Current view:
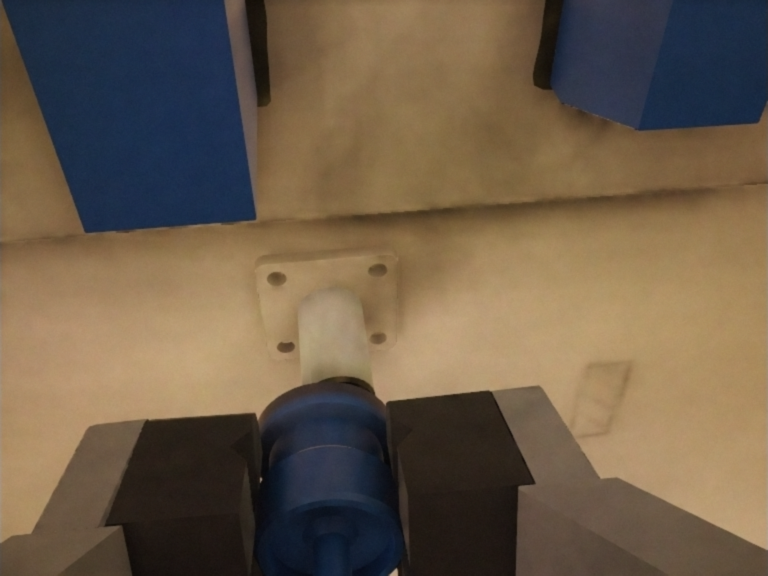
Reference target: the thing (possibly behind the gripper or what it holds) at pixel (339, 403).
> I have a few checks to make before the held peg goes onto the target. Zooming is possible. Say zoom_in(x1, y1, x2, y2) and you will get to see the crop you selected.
zoom_in(120, 226, 470, 576)
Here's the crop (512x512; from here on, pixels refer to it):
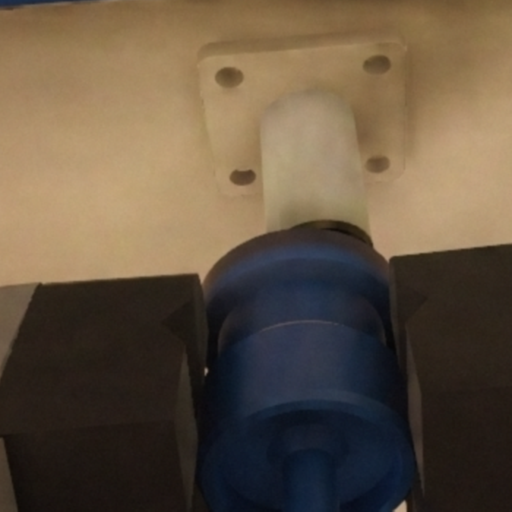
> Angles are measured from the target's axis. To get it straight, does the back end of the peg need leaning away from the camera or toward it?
Away from the camera
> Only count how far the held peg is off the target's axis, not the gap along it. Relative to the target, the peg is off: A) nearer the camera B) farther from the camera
A
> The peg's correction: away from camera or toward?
Away from the camera.
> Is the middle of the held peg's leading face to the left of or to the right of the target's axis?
Left
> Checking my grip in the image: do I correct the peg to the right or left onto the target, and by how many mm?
Right, 1.9 mm
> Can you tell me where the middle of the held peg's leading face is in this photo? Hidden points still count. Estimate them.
x=300, y=304
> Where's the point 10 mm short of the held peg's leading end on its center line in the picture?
x=305, y=412
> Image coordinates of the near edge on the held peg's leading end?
x=292, y=222
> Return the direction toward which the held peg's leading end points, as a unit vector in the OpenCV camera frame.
[-0.10, -0.51, 0.85]
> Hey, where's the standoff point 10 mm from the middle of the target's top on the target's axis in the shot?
x=332, y=372
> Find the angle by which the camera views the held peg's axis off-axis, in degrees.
42.2 degrees
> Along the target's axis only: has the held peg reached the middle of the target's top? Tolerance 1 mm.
No
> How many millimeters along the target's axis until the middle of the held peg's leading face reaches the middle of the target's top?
6.7 mm
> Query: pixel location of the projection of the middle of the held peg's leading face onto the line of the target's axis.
x=328, y=333
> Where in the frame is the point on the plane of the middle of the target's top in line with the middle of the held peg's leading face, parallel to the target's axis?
x=294, y=230
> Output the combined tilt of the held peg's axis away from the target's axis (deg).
12.6 degrees
